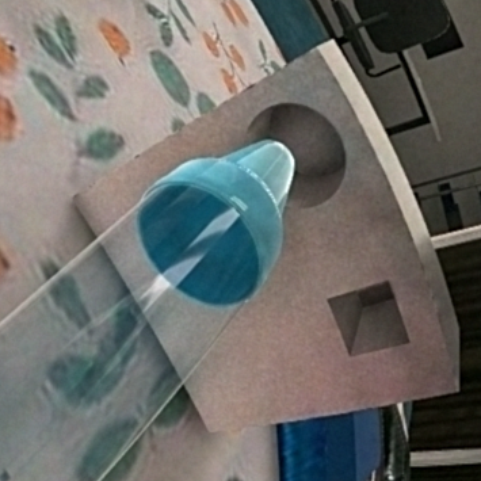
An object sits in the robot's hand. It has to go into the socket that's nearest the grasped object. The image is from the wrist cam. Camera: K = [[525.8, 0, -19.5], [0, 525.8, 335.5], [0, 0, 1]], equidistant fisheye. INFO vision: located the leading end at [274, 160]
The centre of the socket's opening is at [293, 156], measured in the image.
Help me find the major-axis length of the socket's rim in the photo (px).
110
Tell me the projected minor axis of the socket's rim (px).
97
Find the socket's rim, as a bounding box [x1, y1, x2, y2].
[243, 103, 346, 208]
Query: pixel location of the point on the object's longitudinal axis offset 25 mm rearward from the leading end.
[237, 202]
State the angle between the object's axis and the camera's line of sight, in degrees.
33
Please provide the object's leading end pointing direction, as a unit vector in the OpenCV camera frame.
[0.71, -0.61, 0.36]
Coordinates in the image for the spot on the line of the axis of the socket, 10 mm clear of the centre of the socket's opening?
[286, 166]
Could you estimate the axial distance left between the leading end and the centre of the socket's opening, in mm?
13.4
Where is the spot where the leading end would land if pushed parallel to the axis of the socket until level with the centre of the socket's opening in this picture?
[284, 148]
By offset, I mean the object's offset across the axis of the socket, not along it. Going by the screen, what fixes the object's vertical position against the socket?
Bring it lower
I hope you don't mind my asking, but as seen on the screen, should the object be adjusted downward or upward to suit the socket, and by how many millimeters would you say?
Downward, 1.2 mm
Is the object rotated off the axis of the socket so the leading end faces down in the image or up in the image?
up
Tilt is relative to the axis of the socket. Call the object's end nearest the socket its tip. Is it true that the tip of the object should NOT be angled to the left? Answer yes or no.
no
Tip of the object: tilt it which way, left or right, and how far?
4° to the left
